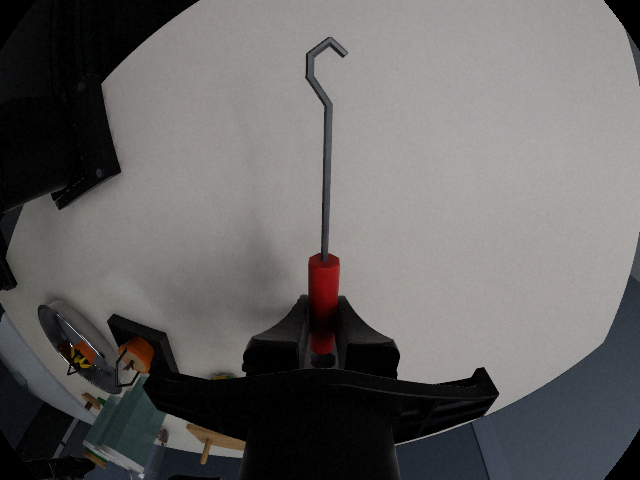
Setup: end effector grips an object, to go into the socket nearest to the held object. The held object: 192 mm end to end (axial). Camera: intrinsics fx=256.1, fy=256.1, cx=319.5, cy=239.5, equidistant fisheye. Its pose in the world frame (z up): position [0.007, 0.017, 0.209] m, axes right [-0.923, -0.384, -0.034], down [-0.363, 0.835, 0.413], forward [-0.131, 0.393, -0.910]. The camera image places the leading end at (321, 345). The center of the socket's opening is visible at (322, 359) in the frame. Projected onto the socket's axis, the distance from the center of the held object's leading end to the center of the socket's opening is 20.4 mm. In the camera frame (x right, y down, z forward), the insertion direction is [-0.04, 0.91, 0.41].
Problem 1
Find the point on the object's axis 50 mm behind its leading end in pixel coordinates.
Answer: (323, 293)
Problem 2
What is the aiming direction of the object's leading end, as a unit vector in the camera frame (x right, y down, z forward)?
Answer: [-0.02, 0.90, 0.44]
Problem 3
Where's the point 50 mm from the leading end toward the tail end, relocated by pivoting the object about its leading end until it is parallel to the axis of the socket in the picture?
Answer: (324, 292)
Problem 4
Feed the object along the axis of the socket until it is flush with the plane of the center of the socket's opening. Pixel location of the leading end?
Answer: (320, 362)
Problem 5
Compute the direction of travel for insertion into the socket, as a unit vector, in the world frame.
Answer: [-0.35, 0.94, 0.00]
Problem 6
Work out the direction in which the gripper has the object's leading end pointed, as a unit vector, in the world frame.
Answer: [-0.37, 0.93, -0.03]
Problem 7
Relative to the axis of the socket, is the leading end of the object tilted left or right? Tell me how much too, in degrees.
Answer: right, 1 degree
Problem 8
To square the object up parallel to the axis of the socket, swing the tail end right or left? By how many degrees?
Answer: right, 1 degree
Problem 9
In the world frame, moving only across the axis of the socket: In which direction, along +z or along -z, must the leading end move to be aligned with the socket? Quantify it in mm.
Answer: -z, 2.6 mm
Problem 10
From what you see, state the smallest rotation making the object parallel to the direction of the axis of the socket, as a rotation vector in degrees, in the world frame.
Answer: [1, 1, -1]
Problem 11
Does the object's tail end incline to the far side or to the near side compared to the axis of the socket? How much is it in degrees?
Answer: near side, 2 degrees
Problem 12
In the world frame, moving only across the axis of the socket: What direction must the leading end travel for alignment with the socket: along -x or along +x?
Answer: -x
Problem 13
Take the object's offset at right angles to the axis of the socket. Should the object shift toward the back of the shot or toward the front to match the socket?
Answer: Toward the back
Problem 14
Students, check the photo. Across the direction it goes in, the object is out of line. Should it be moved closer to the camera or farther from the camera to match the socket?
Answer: Farther
